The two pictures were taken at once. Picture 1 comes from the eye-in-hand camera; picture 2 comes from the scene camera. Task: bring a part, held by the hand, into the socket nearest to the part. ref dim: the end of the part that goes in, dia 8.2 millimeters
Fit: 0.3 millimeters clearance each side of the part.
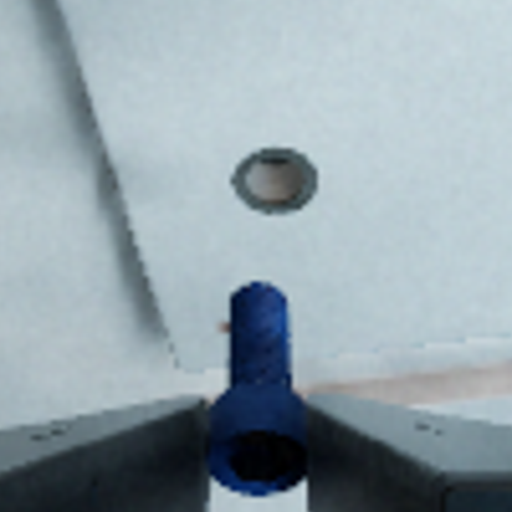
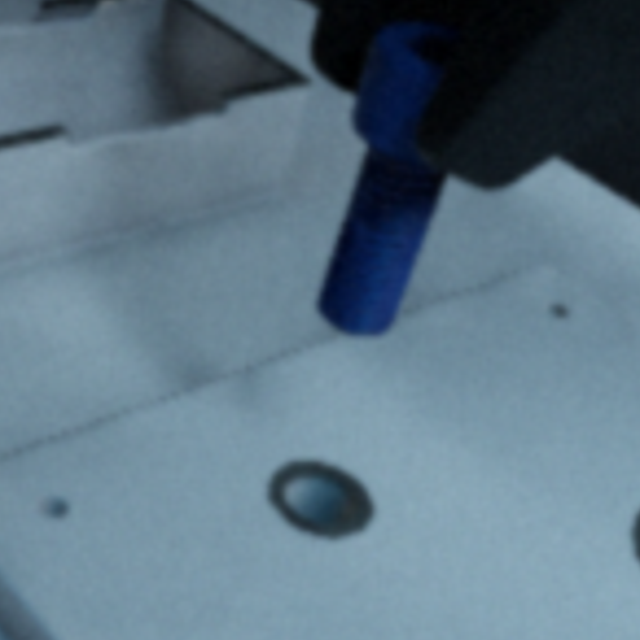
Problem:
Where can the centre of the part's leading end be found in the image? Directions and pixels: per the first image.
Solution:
[259, 303]
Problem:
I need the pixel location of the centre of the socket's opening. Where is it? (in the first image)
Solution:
[275, 181]
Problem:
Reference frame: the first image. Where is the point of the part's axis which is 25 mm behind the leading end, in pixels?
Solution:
[258, 443]
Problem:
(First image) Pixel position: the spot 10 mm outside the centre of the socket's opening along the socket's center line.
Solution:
[275, 223]
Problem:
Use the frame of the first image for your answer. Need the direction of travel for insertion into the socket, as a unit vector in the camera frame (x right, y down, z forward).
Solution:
[0.07, -0.72, 0.69]
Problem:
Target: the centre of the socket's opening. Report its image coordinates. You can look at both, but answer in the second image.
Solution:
[320, 498]
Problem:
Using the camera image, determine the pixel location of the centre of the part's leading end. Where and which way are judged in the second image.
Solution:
[354, 315]
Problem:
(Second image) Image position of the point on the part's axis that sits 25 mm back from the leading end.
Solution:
[431, 88]
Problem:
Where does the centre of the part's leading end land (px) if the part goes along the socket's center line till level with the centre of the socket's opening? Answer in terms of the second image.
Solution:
[297, 488]
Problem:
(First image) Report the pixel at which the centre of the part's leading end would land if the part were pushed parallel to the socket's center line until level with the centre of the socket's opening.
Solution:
[259, 191]
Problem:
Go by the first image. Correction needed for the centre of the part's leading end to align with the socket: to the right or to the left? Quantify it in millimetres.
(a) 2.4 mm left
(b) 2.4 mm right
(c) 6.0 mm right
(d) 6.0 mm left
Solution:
b
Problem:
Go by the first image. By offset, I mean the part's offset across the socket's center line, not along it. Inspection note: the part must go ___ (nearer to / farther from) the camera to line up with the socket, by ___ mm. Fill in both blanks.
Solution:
Nearer to, 1.9 mm
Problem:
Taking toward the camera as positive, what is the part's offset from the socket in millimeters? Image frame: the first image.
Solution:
-1.9 mm
